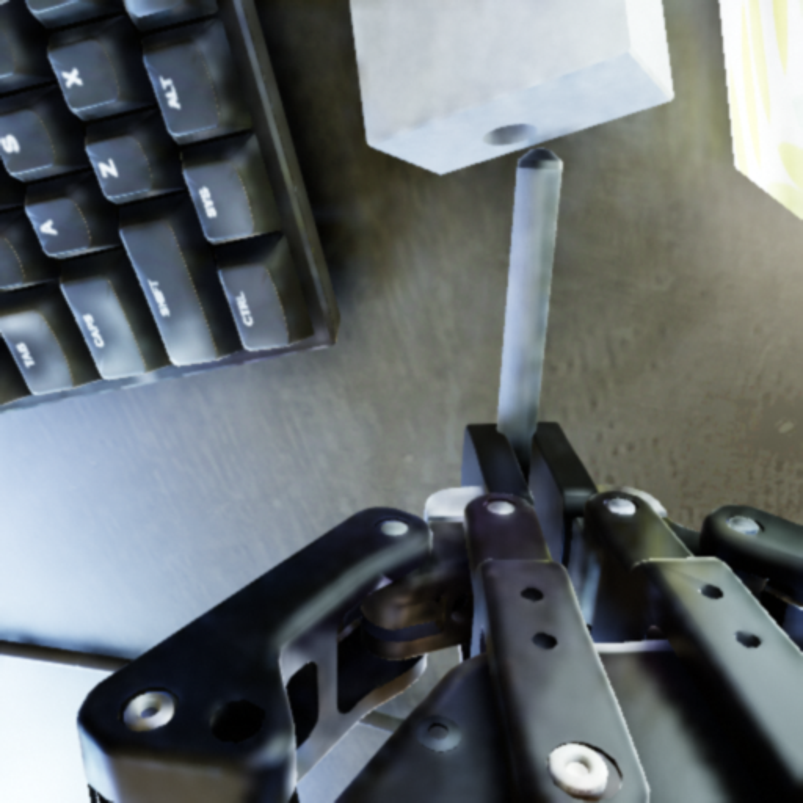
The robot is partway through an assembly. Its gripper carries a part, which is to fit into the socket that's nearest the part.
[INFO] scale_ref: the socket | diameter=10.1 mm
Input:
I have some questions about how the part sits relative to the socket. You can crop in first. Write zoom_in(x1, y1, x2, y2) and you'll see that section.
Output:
zoom_in(430, 90, 630, 290)
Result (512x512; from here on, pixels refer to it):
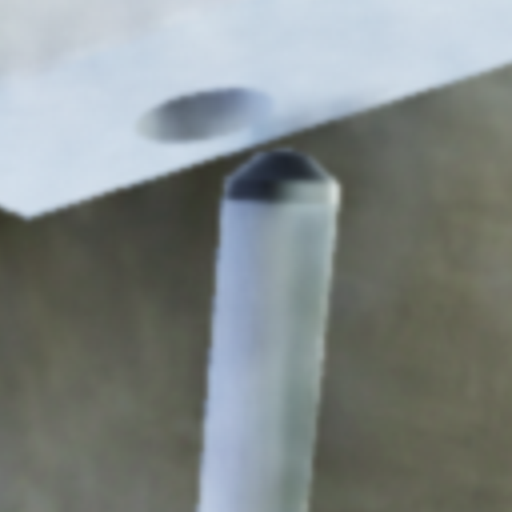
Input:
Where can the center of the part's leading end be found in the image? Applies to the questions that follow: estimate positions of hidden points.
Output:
(284, 148)
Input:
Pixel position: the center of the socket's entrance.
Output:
(204, 116)
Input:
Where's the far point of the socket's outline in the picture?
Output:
(208, 139)
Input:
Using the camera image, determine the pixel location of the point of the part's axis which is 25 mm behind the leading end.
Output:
(255, 482)
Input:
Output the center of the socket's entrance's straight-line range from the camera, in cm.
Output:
14.8 cm
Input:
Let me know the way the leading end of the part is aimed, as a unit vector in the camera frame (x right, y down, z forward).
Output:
[0.03, -0.94, -0.34]
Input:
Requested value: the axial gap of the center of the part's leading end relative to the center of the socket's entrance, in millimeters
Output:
1.4 mm
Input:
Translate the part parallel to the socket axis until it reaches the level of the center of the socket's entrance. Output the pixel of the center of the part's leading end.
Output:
(282, 129)
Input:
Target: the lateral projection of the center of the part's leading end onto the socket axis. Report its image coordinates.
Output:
(206, 136)
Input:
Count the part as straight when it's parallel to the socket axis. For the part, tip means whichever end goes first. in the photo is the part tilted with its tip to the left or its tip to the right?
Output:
right
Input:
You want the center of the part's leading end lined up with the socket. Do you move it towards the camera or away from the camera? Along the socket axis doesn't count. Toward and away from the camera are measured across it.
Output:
towards
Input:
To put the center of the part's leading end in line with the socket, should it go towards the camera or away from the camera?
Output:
towards
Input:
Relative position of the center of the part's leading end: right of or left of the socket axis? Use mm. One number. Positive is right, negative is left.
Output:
5.4
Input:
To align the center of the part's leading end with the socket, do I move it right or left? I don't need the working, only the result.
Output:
left
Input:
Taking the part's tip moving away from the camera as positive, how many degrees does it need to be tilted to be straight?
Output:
19°
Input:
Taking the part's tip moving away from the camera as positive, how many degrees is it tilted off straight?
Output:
-19°
